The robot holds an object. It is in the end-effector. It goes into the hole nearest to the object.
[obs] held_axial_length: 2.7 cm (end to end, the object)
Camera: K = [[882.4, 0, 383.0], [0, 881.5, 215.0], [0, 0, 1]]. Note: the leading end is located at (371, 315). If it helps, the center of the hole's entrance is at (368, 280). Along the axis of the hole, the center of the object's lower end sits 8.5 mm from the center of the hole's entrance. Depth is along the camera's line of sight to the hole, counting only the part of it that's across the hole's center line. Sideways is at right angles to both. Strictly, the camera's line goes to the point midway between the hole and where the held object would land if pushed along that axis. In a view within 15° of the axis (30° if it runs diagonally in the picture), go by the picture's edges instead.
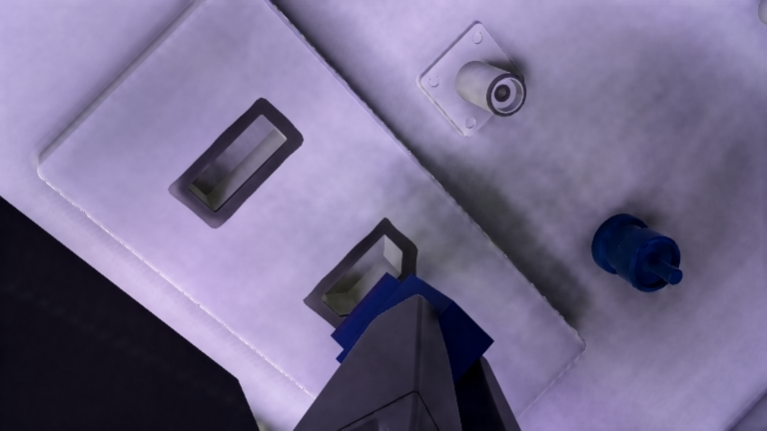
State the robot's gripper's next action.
Tilt the object's rear end 6.7° left, pivoting on its leading end. Move the object 4 mm right and 2 mm toward the camera. Then slide it straight in.
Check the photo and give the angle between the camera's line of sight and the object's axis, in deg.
31.3°
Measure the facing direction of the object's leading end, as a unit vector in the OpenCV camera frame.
[-0.41, -0.23, 0.88]
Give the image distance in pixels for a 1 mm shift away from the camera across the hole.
4.3
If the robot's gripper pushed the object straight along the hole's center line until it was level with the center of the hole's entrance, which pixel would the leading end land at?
(358, 298)
